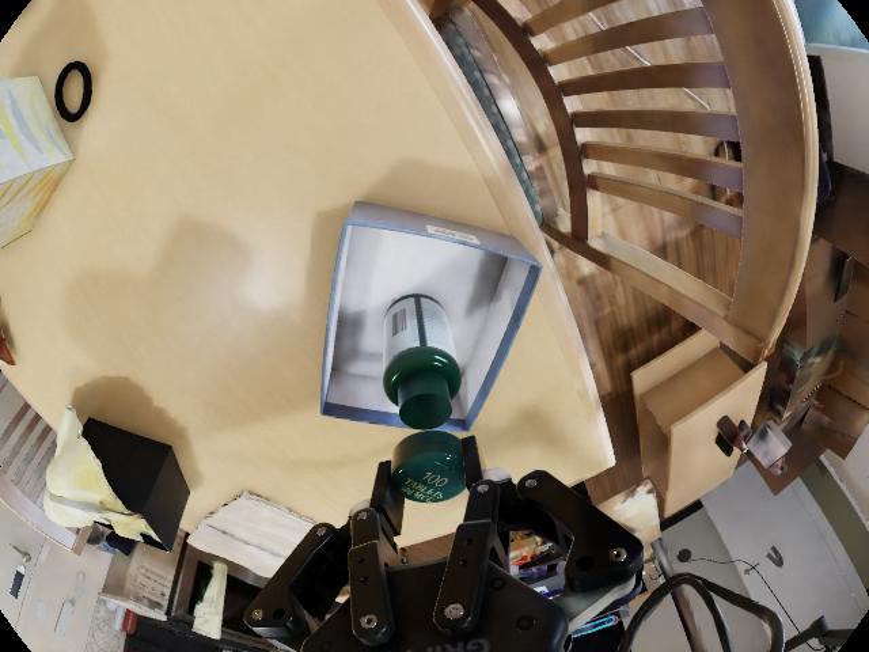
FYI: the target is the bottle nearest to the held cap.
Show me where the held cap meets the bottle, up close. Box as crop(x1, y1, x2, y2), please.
crop(360, 340, 500, 480)
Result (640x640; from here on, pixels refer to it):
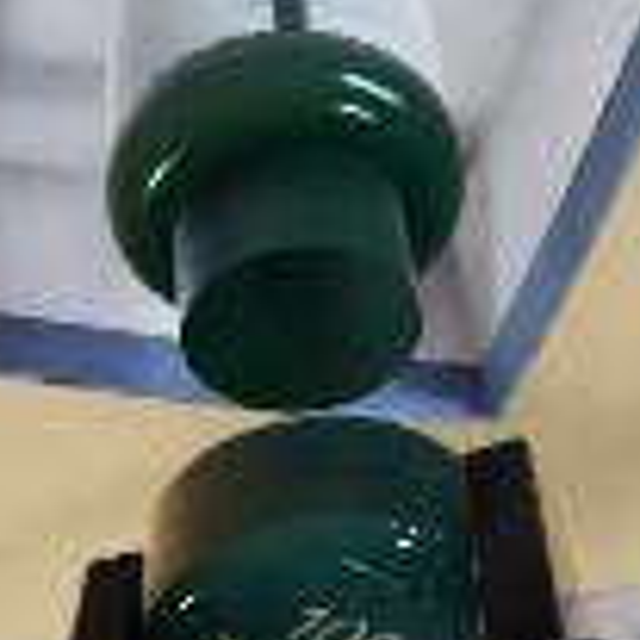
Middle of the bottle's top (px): (302, 334)
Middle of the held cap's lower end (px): (319, 533)
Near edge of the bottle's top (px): (292, 246)
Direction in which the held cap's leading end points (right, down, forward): [-0.09, -0.46, 0.89]
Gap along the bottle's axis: 3.03 cm
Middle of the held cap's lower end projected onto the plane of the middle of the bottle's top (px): (297, 344)
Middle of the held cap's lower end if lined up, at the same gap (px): (324, 523)
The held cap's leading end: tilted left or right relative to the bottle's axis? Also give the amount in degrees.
Right, 1 degree
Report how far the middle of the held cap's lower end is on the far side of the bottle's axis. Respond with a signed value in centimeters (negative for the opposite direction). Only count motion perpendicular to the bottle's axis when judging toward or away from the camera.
0.17
